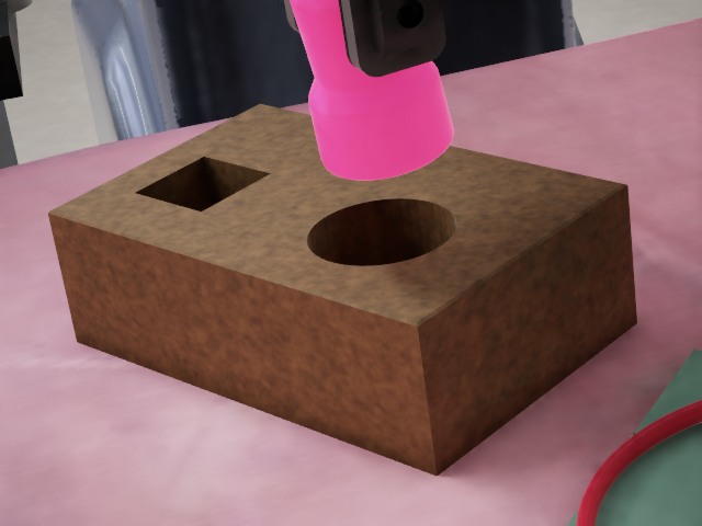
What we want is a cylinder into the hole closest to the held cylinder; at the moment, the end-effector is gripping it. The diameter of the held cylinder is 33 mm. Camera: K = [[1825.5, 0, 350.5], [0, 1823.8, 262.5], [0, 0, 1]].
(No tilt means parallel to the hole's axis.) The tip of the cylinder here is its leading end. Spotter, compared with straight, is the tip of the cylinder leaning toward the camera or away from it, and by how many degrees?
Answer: Away from the camera, 2°
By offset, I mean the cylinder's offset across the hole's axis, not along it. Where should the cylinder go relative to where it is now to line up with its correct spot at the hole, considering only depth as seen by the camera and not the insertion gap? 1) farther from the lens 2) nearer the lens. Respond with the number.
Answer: 1
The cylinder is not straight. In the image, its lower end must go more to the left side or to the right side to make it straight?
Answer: left
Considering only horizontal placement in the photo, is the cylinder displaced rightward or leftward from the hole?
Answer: It's displaced rightward.
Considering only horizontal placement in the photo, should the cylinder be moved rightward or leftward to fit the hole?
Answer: It should be moved leftward.
